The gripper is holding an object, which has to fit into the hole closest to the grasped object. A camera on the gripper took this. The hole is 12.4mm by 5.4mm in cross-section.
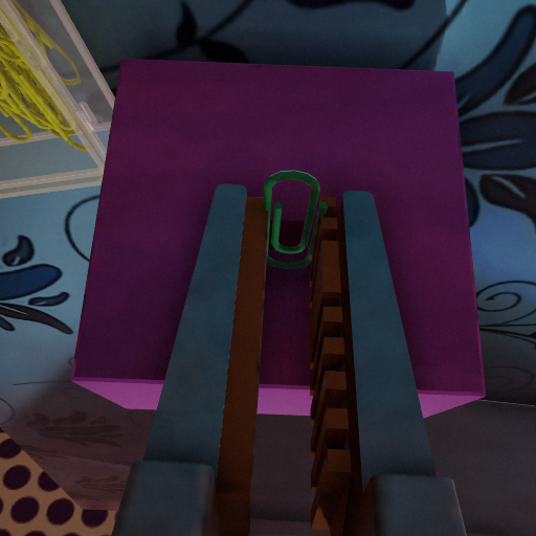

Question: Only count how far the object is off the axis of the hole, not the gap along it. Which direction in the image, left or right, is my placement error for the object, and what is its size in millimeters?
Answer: Right, 2.8 mm

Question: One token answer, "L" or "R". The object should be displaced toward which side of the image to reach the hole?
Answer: L

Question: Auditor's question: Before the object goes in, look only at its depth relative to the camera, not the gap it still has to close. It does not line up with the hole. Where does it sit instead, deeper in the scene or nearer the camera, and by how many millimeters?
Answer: Nearer the camera, 6.1 mm

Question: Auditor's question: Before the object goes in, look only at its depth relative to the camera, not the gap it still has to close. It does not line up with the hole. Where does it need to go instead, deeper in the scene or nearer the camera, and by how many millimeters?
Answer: Deeper in the scene, 6.1 mm
